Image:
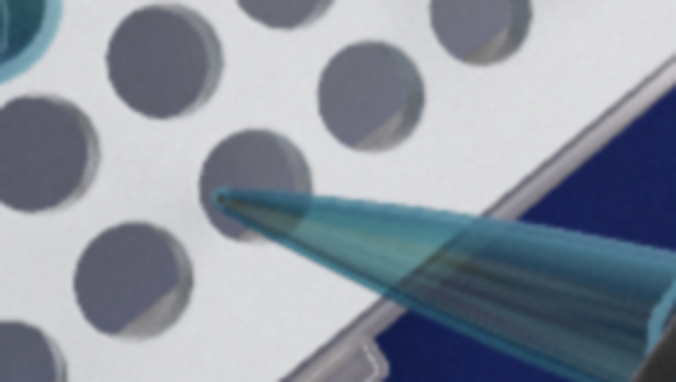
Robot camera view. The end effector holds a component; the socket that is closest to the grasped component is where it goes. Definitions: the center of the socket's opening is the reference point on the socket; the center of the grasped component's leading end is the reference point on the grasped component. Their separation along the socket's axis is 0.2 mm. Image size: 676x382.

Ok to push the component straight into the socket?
No. Tilt the component's rear end 10° to the left and 6° toward the top of the picture, pivoting on its leading end. Move the component 0.25 cm to the right. Then push it straight in.
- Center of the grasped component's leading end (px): (220, 198)
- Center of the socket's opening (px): (255, 186)
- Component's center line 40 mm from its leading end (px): (560, 300)
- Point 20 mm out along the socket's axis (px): (348, 191)
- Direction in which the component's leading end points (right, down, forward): [-0.50, -0.06, 0.86]
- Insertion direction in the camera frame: [-0.35, 0.04, 0.93]
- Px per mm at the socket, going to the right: 14.1
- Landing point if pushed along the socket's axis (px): (219, 198)
